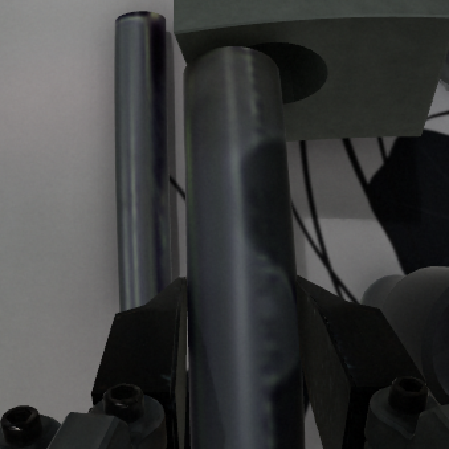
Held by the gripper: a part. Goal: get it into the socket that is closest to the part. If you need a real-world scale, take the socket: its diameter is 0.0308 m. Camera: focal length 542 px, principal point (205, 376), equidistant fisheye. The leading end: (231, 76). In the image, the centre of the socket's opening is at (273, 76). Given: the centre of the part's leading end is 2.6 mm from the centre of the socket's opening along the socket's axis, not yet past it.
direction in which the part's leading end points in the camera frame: [-0.03, -0.99, 0.11]
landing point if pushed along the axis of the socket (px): (230, 68)
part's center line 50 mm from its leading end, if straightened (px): (239, 244)
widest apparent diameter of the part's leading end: 97 px
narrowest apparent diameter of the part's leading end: 57 px
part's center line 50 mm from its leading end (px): (240, 242)

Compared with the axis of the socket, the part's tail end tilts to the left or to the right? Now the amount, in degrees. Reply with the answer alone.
0°
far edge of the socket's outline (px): (273, 105)
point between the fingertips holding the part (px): (237, 286)

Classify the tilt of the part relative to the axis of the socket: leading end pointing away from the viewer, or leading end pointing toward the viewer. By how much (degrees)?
away, 1°

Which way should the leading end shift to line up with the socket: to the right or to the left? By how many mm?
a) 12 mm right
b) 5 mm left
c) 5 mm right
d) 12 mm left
a

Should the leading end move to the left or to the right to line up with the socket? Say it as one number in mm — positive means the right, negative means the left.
+12

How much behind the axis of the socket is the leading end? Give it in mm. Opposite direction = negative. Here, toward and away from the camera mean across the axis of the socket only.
-5

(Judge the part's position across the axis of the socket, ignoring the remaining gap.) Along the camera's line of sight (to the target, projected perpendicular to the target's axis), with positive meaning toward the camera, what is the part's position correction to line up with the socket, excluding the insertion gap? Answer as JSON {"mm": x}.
{"mm": -5}
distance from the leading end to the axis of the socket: 13 mm
